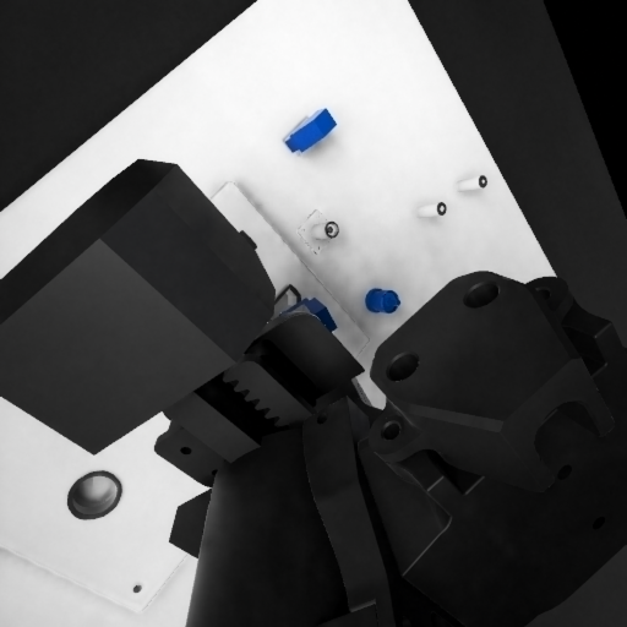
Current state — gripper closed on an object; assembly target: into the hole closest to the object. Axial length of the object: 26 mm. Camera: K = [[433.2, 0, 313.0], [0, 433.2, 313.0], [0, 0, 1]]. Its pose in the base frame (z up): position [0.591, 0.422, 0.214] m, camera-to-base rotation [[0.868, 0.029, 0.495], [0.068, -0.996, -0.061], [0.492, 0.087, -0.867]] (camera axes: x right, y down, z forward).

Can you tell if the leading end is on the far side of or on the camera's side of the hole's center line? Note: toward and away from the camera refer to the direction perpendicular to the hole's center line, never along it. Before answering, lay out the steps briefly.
Leading end at (296, 312), hole at (284, 308)
Gap along the axis ≈ 6.1 mm
Pushed straight in, it lands at (290, 311)
Its miss has a component of 6.9 px away from the camera
Scale that way ≈ 1.74 px/mm
Offset = 6.9 / 1.74 = 4.0 mm
=> Far side
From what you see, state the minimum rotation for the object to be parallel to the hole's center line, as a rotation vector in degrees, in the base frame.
[-13, 9, 0]
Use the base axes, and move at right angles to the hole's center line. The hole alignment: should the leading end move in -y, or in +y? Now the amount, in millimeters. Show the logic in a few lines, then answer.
Move down in the image ≈ -1.3 mm, along [-0.13, -0.99, 0.00]
Move away from the camera ≈ -4.0 mm, along [0.99, -0.13, 0.00]
y: -1.3 × -0.99 + -4.0 × -0.13 = 1.8 mm
=> +y, 1.8 mm
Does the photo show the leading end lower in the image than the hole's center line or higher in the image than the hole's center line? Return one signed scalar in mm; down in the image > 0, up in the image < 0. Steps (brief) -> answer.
Leading end at (296, 312), hole at (284, 308)
Gap along the axis ≈ 6.1 mm
Pushed straight in, it lands at (290, 311)
Its miss has a component of 2.5 px down in the image
Scale that way ≈ 1.94 px/mm
Offset = 2.5 / 1.94 = 1.3 mm
=> 1.3
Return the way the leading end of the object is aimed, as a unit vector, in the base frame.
[0.15, 0.22, -0.96]
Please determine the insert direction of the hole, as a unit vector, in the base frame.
[0.00, 0.00, -1.00]
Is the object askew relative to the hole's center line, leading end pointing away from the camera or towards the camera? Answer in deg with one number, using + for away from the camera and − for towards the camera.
7
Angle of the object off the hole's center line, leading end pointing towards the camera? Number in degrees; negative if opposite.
-7
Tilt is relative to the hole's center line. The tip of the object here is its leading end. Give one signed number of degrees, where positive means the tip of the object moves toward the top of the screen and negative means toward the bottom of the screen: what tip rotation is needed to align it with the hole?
-14
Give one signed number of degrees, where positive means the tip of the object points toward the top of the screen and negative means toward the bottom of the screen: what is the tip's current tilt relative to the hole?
14
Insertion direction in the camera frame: [-0.49, -0.09, 0.87]
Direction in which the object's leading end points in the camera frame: [-0.33, -0.30, 0.90]
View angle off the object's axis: 25°
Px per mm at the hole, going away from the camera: 1.8
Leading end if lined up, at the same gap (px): (289, 308)
